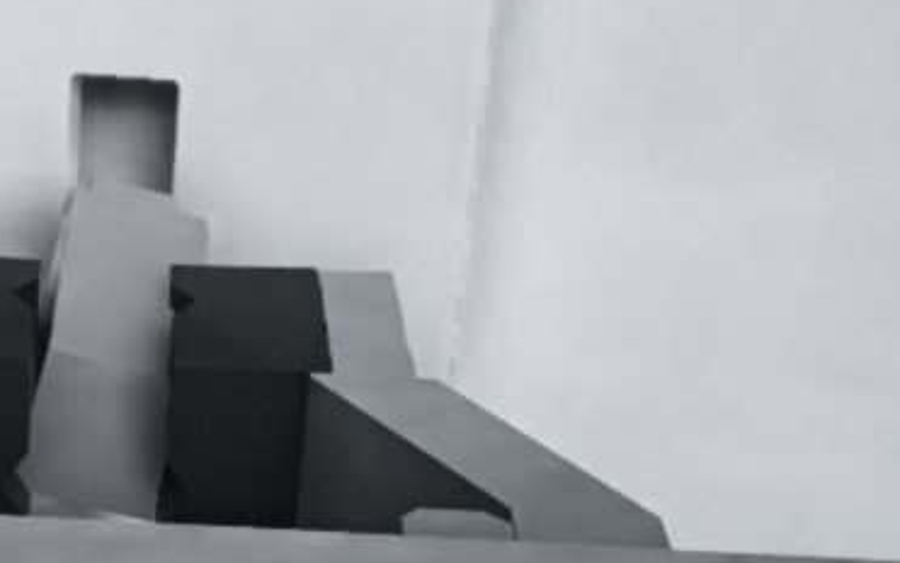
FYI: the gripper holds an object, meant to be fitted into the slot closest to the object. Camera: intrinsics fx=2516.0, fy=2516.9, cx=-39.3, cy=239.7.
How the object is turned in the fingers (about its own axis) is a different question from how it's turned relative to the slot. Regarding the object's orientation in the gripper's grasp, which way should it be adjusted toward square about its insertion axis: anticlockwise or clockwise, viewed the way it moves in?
Anticlockwise
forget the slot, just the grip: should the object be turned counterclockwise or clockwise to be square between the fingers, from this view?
counterclockwise
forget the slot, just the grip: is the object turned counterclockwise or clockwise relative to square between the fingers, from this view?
clockwise
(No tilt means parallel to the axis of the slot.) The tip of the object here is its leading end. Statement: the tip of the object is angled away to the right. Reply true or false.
false
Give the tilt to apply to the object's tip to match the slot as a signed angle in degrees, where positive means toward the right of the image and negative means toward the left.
+3°
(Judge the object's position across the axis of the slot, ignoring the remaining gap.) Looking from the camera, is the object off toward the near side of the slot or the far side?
Far side
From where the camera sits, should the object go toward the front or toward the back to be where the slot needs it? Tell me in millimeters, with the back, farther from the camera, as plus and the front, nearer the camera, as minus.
-4.4 mm
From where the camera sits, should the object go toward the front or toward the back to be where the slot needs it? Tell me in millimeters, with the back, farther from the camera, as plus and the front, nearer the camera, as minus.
-4.4 mm
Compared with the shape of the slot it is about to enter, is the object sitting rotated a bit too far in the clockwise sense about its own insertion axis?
Yes
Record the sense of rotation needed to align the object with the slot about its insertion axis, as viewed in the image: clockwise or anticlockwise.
anticlockwise
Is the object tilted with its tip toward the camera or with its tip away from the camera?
It's tilted 9° with its tip away from the camera.
